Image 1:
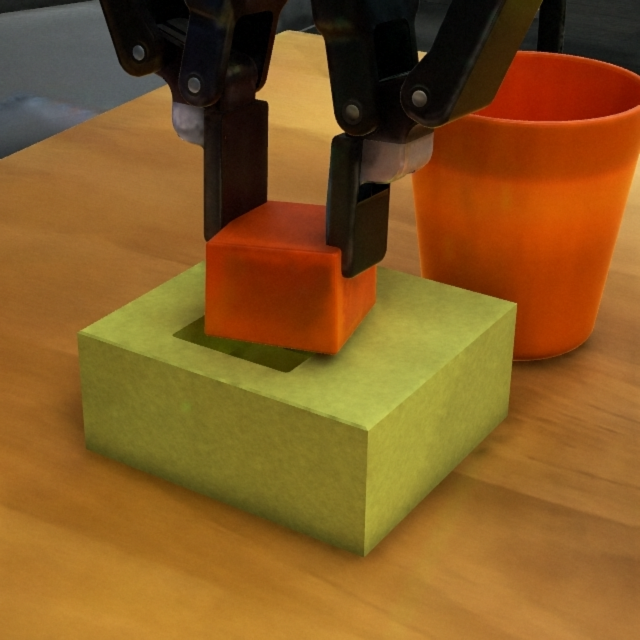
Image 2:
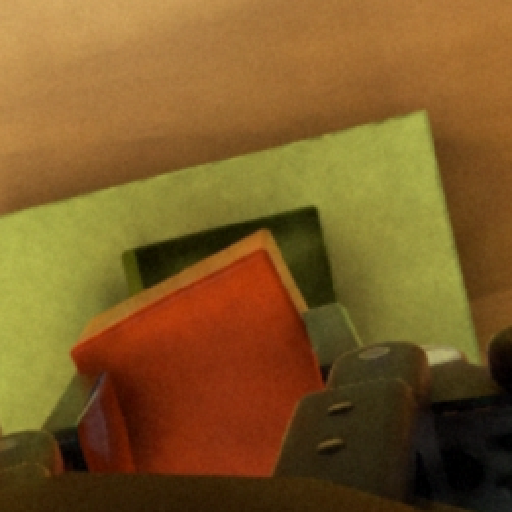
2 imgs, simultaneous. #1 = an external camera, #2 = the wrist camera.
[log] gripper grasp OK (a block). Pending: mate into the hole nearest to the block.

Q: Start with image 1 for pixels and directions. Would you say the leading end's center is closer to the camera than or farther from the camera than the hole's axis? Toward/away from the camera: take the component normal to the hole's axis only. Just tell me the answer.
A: Farther
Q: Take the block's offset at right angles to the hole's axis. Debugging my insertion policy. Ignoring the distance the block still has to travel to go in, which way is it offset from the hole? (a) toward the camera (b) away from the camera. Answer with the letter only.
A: b
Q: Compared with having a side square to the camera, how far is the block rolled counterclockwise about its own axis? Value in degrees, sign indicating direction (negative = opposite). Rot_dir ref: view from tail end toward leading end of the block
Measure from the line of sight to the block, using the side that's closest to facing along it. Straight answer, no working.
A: -20
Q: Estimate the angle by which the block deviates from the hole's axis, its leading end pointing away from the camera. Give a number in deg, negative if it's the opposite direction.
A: -3
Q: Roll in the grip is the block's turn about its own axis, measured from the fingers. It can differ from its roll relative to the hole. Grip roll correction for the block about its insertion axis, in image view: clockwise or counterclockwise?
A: clockwise
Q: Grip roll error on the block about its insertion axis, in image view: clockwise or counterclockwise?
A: counterclockwise
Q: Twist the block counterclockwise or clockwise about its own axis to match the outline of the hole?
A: Clockwise
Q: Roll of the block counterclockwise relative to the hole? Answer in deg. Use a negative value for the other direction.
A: 14
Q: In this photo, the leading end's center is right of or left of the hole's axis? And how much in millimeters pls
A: Right, 6.7 mm
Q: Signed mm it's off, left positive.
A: -6.7 mm
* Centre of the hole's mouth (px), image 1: (268, 327)
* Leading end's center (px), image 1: (292, 319)
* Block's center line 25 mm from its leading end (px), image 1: (292, 234)
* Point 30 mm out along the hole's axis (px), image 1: (267, 226)
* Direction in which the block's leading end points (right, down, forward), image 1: [-0.01, 0.91, 0.41]
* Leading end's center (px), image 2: (222, 359)
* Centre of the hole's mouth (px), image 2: (240, 325)
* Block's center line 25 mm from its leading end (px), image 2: (217, 393)
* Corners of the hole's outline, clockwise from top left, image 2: (118, 251), (316, 203), (362, 399), (166, 442)
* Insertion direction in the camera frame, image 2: [0.08, -0.12, 0.99]
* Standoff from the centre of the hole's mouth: 1.3 mm
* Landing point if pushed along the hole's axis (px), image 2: (223, 357)
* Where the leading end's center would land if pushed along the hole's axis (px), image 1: (292, 324)
